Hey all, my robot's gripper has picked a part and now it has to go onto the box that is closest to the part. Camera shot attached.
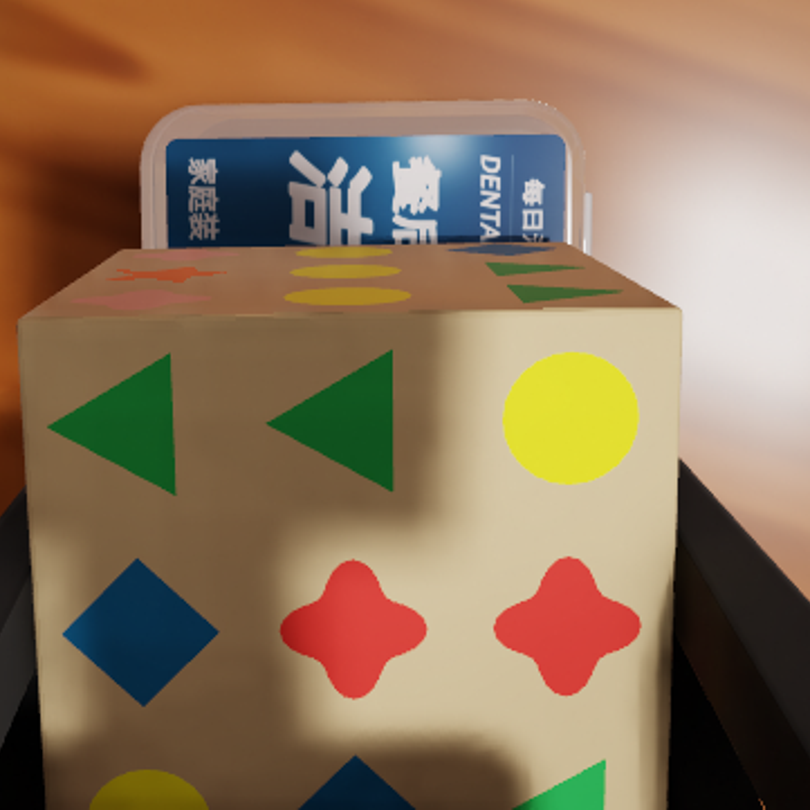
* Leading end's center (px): (346, 462)
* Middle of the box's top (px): (357, 442)
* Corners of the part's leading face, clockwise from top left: (119, 248), (568, 241), (561, 664), (138, 670)
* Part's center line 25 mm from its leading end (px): (349, 523)
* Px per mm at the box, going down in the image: 7.4
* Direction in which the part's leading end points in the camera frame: [0.01, -0.19, 0.98]
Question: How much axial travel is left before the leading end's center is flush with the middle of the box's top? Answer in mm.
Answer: Can't tell exactly from nearly end-on: about 2 to 21 mm. A look from the side would help.
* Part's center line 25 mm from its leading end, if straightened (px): (323, 505)
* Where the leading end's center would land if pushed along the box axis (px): (354, 449)
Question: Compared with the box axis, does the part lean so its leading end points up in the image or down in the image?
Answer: Up
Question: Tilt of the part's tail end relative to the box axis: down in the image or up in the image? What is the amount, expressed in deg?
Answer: 4 degrees down
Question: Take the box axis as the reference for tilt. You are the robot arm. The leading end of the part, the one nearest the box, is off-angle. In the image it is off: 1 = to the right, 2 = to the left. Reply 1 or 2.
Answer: 2
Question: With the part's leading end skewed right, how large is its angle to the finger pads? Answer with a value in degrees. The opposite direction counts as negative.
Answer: 0
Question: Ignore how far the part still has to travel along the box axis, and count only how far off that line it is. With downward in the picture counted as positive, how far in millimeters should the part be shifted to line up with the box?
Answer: -1 mm
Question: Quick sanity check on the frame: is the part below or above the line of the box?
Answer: Below
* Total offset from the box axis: 1 mm
